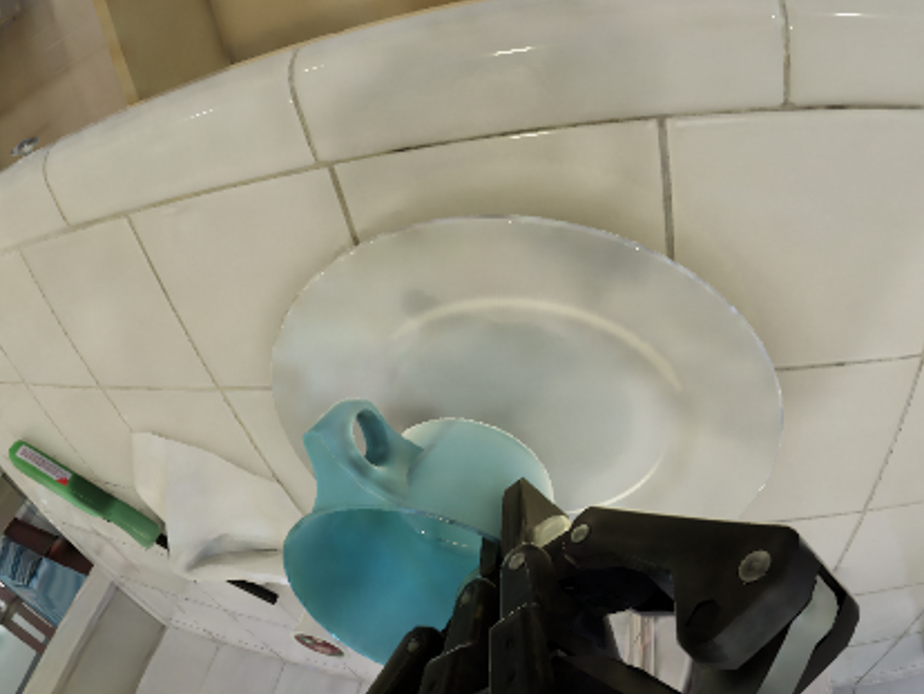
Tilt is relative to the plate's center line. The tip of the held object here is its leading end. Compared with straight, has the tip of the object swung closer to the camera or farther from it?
farther
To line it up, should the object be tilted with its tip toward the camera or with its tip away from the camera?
Tilt it 11° with its tip toward the camera.
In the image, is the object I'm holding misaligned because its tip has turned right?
Yes
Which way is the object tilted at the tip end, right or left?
Right
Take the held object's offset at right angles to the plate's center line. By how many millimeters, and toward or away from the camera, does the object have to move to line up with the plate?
9.0 mm toward the camera.
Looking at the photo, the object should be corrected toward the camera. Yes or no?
Yes
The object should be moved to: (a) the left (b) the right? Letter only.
b
